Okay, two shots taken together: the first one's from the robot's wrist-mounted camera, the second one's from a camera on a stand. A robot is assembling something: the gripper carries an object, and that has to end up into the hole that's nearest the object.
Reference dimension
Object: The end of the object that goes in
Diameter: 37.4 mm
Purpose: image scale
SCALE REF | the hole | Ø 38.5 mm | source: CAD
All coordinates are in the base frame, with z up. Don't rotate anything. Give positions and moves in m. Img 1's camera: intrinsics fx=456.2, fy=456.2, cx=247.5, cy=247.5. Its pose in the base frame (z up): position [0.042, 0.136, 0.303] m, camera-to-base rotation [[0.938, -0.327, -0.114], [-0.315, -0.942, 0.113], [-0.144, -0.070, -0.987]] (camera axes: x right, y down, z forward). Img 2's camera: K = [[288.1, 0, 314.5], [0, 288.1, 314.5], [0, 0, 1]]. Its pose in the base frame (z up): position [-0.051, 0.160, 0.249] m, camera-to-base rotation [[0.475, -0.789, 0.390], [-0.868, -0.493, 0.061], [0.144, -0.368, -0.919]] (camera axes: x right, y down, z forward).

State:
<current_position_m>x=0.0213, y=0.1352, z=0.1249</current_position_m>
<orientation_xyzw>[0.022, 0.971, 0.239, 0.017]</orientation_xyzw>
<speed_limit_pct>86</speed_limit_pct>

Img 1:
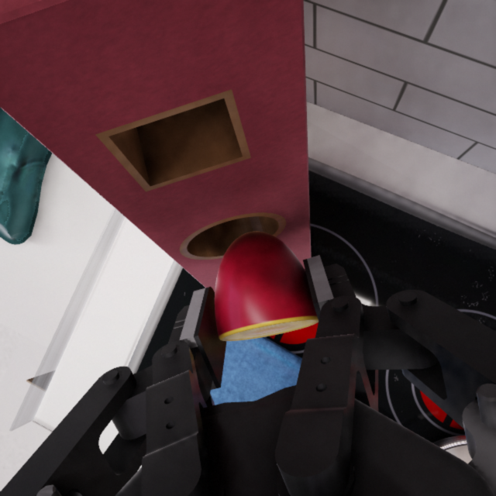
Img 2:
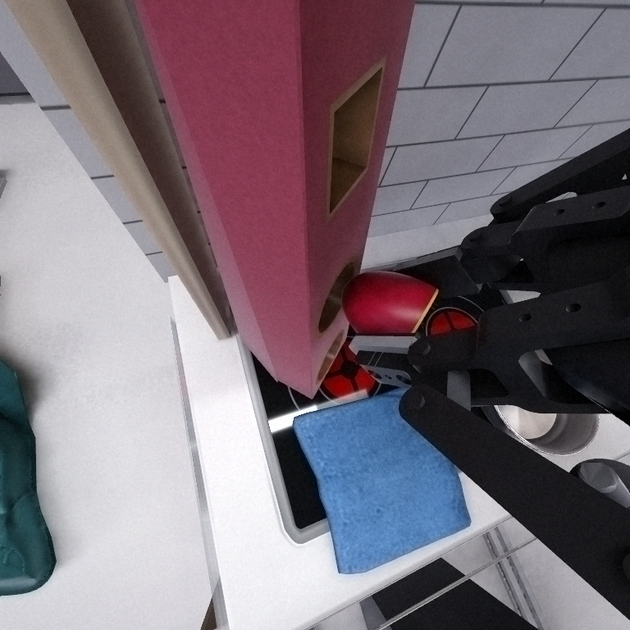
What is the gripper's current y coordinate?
0.1352 m

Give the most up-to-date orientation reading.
[0.022, 0.971, 0.239, 0.017]
